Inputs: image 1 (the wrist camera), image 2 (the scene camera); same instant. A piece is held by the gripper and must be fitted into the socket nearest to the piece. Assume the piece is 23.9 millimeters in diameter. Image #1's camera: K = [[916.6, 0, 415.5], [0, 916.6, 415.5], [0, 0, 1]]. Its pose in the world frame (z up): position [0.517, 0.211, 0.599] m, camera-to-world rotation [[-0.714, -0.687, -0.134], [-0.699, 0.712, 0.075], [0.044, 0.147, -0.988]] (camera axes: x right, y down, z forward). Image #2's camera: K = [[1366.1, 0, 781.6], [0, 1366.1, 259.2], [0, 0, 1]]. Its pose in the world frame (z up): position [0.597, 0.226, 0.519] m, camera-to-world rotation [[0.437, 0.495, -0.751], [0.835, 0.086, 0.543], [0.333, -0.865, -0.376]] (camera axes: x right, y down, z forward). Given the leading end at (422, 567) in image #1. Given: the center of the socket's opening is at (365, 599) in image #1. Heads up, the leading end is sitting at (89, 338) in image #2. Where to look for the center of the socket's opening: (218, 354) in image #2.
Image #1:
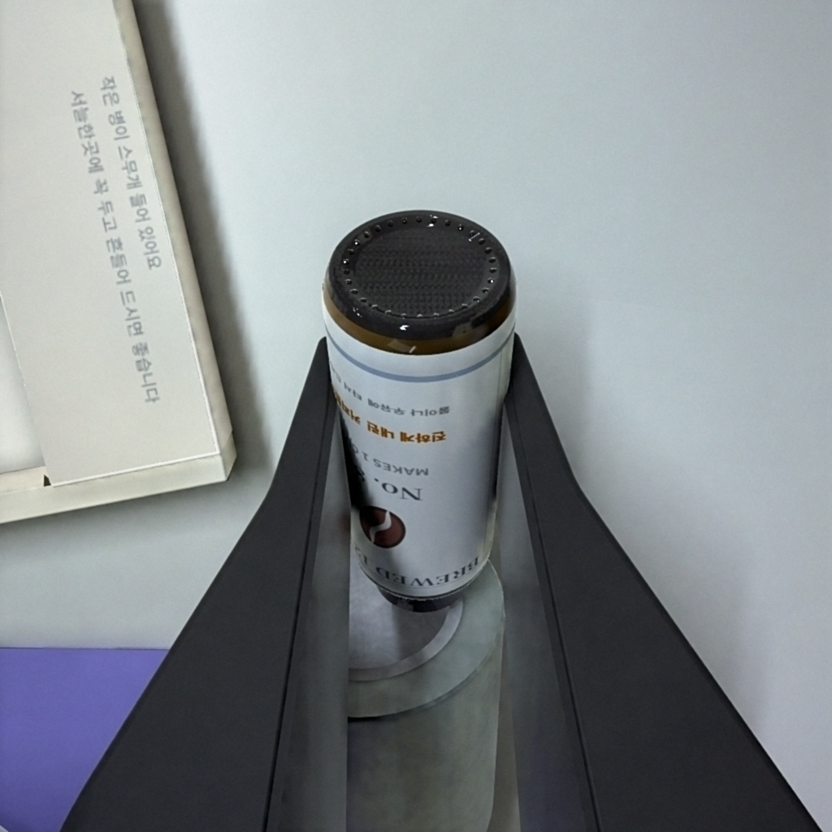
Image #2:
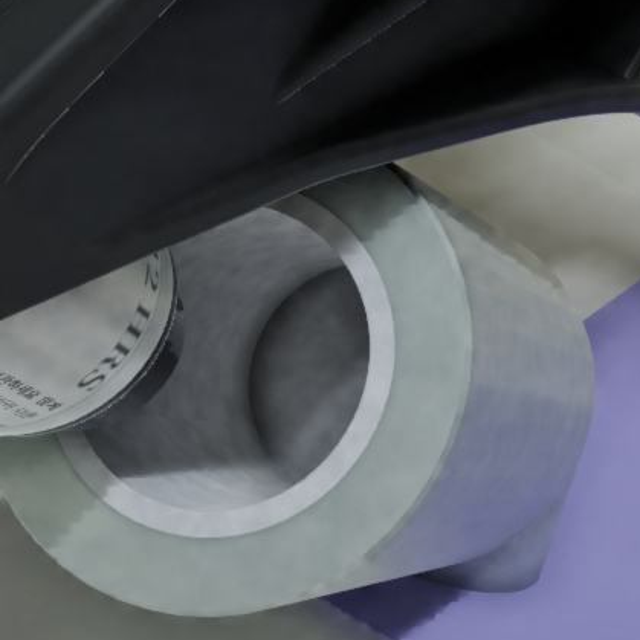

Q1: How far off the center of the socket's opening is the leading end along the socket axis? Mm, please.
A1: 3.8 mm

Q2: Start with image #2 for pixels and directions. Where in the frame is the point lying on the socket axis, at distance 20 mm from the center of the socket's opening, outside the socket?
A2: (103, 335)

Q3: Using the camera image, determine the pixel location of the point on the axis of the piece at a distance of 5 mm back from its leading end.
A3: (64, 321)

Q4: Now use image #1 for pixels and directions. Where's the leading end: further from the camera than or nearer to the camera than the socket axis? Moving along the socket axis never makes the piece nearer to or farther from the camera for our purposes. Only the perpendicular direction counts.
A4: further

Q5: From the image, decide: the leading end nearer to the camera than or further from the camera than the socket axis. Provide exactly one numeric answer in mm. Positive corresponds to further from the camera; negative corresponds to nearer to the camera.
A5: 3.3

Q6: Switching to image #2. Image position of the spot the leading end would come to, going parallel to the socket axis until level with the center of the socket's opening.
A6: (111, 341)

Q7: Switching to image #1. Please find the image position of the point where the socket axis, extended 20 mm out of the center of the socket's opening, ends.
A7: (359, 516)

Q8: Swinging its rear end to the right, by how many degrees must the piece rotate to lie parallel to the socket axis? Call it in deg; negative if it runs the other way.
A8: 0

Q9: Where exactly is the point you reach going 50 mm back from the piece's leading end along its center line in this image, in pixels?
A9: (420, 378)

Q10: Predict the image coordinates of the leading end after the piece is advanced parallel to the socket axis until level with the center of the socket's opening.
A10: (422, 582)

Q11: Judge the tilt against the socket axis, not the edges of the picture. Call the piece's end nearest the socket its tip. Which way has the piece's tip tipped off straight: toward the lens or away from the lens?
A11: Away from the lens, by 13°.

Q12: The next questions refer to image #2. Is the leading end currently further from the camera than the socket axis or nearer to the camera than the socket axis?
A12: further

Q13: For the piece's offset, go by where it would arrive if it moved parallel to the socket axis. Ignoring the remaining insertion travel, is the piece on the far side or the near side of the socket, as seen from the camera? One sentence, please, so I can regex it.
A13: It is on the far side.
